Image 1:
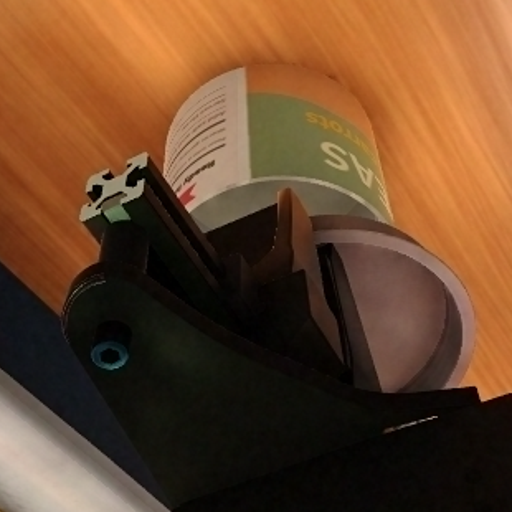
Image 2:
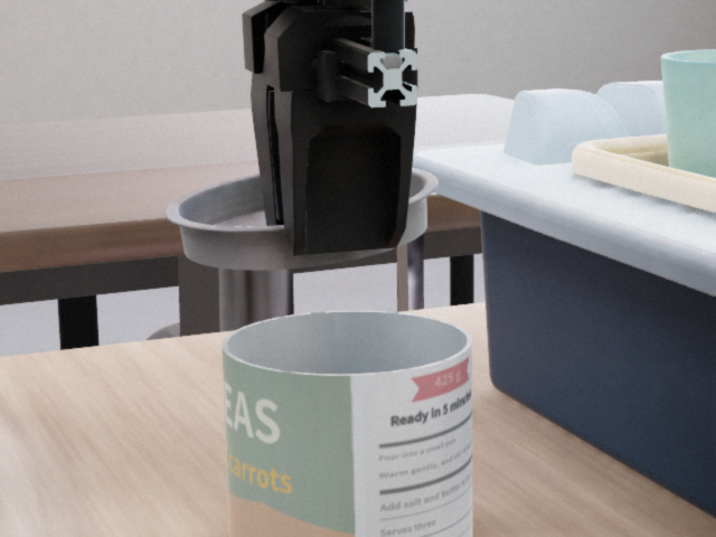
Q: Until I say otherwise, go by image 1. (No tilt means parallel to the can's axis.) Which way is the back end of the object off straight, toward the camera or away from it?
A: Toward the camera, by 3°.
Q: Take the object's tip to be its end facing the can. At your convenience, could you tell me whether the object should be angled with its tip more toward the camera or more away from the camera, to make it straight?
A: Toward
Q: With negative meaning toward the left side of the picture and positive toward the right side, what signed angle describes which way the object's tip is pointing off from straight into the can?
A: -5°
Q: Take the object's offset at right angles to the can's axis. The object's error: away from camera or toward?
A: Toward the camera.
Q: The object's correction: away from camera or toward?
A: Away from the camera.
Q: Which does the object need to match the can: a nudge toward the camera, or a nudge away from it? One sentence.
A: It needs a nudge away from the camera.
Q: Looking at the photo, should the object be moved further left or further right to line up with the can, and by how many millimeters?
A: Further left, 8.2 mm
